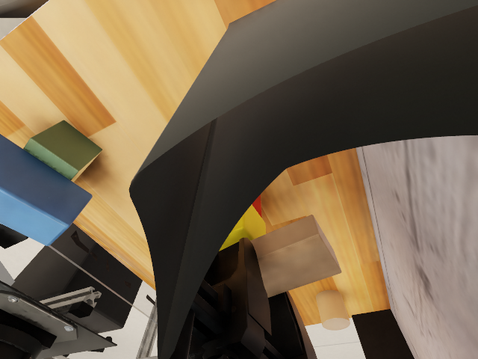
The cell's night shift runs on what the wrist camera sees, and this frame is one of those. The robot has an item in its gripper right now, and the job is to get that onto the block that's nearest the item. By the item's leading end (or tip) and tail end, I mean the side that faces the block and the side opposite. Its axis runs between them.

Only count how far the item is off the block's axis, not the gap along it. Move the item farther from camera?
No

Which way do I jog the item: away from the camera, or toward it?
toward

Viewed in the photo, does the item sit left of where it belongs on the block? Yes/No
No

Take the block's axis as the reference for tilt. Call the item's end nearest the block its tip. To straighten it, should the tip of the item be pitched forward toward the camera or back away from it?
The tip should be pitched forward toward the camera.

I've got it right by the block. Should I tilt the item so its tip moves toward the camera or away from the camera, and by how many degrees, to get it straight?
Tip toward the camera, 5°

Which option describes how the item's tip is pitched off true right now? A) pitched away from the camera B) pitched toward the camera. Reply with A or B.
A
